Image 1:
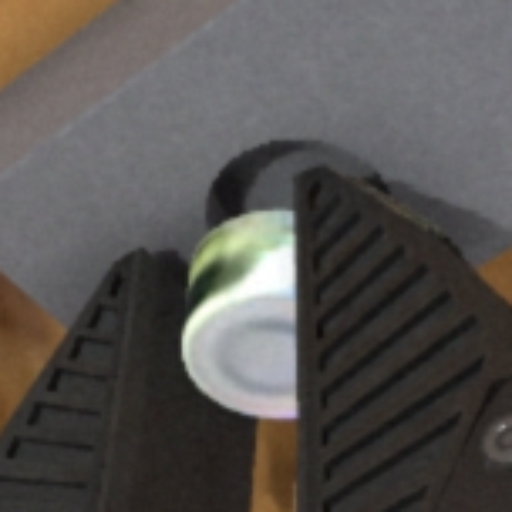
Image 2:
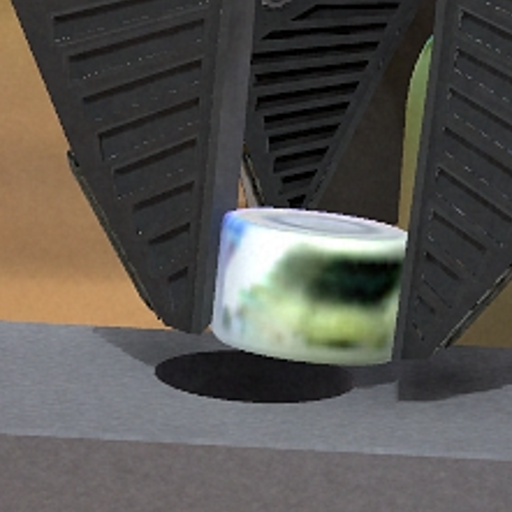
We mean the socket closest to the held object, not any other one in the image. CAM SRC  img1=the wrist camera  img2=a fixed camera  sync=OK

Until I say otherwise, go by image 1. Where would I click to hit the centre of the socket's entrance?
(299, 217)
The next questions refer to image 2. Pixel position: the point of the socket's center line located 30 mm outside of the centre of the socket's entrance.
(269, 127)
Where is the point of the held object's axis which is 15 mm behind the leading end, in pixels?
(320, 223)
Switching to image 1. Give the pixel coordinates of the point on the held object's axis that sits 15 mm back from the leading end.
(277, 360)
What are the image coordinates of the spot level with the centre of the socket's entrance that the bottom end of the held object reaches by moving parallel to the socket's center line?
(282, 256)
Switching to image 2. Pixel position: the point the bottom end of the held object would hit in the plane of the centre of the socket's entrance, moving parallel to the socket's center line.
(303, 371)
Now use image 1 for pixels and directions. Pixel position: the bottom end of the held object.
(281, 270)
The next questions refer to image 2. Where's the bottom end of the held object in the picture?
(304, 347)
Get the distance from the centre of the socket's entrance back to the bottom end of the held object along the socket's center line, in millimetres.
3 mm
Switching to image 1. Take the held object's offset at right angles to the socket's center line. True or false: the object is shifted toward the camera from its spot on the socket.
False
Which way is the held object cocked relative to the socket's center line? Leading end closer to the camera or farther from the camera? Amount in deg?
closer, 6°
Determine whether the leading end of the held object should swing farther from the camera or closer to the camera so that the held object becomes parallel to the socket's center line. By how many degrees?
farther, 6°
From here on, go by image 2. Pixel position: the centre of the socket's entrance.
(255, 376)
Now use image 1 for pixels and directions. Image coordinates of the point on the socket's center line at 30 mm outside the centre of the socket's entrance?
(291, 382)
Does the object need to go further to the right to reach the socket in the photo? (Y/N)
Y
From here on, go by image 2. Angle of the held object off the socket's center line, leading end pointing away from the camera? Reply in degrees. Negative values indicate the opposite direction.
-5
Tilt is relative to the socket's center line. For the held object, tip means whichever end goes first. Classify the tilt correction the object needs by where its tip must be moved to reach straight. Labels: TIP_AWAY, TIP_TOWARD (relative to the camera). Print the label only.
TIP_AWAY
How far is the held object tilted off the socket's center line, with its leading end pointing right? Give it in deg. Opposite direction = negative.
-4
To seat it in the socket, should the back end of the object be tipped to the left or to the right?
left
